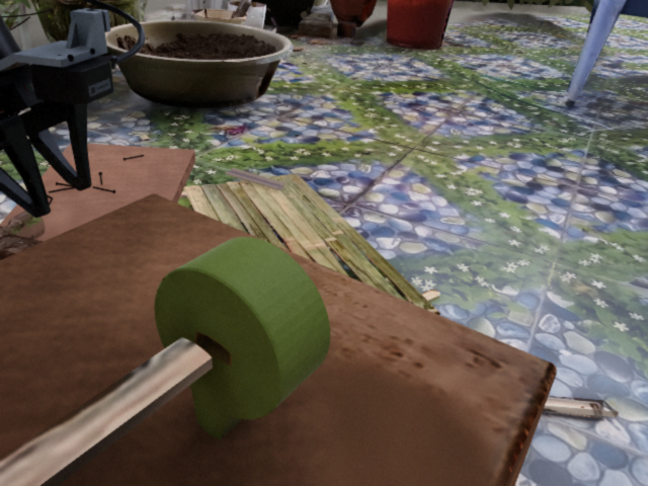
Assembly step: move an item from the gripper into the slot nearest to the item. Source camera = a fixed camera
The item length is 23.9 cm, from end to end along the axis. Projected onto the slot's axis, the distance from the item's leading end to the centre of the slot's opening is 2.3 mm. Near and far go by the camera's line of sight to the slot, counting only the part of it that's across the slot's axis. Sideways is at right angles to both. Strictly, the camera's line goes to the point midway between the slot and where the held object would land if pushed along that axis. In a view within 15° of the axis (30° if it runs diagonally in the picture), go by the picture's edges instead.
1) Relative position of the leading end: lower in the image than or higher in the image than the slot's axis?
Higher

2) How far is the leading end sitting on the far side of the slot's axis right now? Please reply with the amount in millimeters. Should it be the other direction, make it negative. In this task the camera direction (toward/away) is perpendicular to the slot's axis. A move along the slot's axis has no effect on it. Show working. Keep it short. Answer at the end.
Leading end at (196,350), slot at (213,347)
Gap along the axis ≈ 2.3 mm
Pushed straight in, it lands at (202,346)
Its miss has a component of 8.8 px away from the camera
Scale that way ≈ 1.88 px/mm
Offset = 8.8 / 1.88 = 4.7 mm
=> 4.7
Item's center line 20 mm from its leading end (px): (143,389)
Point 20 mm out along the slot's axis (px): (161,385)
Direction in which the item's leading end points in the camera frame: [0.57, -0.38, 0.73]
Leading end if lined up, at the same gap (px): (207,351)
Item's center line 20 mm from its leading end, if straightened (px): (143,388)
